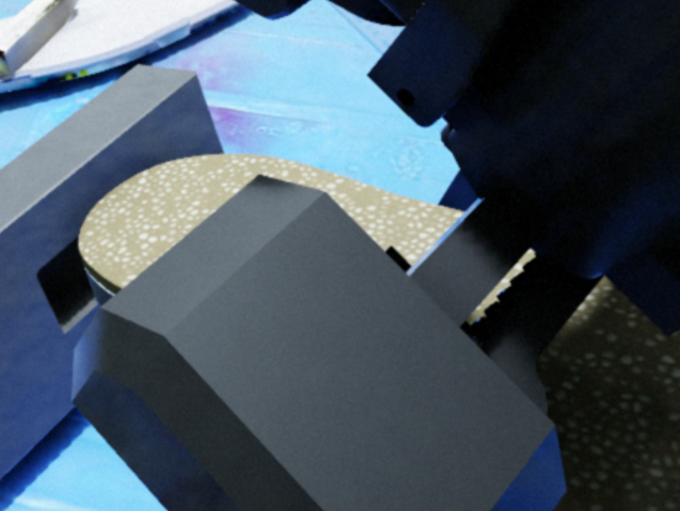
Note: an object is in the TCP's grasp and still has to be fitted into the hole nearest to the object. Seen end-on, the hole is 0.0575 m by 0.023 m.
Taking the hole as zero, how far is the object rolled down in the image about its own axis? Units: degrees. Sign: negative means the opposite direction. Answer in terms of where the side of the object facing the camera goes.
-1
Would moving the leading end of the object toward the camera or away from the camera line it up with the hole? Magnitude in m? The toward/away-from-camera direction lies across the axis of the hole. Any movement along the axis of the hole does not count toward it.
Away, 0.0034 m
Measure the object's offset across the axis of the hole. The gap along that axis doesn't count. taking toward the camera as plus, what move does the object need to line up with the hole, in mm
-3.4 mm
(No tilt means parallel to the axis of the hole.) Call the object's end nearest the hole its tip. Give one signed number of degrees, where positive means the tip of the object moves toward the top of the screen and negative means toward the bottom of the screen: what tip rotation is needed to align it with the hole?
-7
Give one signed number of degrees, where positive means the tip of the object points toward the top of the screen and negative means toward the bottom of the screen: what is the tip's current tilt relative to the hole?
7
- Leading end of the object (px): (121, 209)
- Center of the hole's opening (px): (117, 244)
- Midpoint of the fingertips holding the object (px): (366, 317)
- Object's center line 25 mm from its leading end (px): (179, 236)
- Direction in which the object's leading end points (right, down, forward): [-0.68, -0.26, 0.69]
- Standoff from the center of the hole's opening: 0.0011 m
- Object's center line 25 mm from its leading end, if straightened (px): (181, 225)
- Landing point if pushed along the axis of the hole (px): (119, 209)
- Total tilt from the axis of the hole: 7°
